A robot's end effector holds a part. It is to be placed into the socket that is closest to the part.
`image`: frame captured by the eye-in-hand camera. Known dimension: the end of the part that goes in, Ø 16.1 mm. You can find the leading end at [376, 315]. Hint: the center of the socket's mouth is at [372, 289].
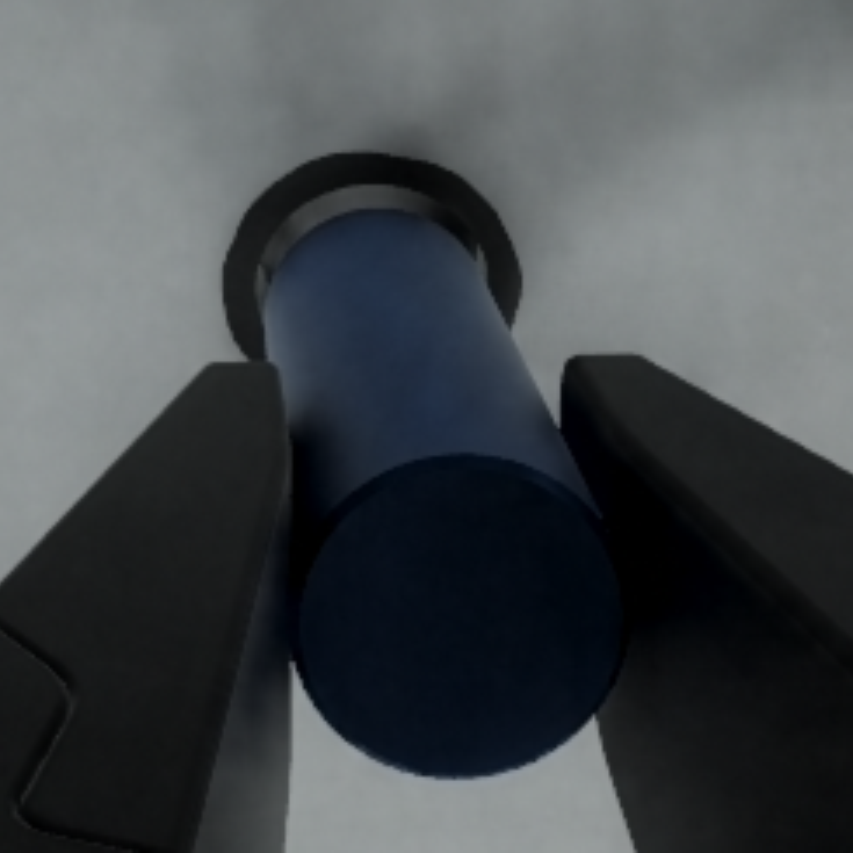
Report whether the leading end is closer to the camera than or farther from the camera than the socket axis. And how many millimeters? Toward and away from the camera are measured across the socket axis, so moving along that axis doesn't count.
0 mm

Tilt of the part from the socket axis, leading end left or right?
left

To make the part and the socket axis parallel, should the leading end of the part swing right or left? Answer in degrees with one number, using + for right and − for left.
3

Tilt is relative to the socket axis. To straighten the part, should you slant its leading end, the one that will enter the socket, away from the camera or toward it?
toward

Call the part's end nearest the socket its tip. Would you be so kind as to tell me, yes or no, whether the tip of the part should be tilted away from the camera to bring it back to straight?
No

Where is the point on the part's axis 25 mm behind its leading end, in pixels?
[409, 434]

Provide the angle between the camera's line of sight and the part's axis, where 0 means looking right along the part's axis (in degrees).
17

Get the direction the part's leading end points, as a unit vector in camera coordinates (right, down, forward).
[-0.02, -0.13, 0.99]

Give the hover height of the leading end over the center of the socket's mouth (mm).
4

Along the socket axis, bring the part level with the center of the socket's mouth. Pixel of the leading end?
[374, 288]

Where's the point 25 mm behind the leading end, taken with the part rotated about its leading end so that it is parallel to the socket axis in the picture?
[395, 523]
